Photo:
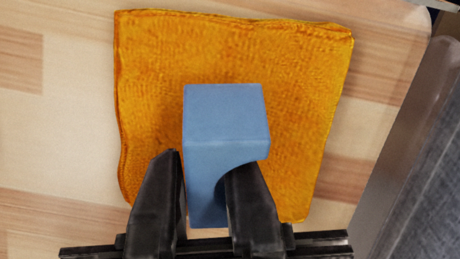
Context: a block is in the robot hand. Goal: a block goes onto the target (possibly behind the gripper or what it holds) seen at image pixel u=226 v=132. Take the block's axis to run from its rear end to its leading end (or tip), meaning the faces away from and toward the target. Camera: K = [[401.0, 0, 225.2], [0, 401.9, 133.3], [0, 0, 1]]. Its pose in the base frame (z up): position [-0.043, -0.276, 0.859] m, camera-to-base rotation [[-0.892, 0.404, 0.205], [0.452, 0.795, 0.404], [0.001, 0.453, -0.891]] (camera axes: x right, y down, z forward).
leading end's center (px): (221, 133)
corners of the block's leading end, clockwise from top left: (183, 82), (263, 81), (250, 172), (188, 173)
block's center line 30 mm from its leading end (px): (224, 192)
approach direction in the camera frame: [0.00, -0.45, 0.89]
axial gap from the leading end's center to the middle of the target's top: 17 mm
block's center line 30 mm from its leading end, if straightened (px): (220, 170)
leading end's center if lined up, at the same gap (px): (226, 150)
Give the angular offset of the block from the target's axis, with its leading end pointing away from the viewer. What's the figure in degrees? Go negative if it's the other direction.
-23
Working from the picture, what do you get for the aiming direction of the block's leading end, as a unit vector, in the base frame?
[-0.13, -0.37, -0.92]
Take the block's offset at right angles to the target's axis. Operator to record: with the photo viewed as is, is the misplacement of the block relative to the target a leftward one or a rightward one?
Leftward
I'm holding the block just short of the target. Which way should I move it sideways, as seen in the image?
Right.
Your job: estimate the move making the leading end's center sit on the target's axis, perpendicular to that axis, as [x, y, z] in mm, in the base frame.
[1.9, 8.4, 0.0]
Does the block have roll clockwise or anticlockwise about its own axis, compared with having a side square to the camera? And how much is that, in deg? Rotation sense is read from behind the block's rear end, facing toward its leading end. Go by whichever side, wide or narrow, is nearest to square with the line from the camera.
clockwise, 4 degrees
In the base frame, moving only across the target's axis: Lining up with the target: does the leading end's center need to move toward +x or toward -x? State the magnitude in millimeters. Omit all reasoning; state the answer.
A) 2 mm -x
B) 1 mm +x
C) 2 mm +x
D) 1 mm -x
C
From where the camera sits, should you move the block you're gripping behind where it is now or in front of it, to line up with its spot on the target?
Behind
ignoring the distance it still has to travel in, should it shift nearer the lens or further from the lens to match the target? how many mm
further from the lens, 8 mm
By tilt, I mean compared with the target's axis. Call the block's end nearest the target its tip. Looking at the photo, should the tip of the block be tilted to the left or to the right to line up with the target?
To the right.
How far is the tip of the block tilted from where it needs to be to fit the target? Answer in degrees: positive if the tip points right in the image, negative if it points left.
-3°
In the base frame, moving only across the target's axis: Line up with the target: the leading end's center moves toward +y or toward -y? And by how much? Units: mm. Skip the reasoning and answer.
+y, 8 mm
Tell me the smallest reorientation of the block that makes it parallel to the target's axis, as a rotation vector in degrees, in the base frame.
[22, -8, 0]
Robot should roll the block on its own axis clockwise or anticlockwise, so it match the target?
clockwise
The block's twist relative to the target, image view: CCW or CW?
CCW
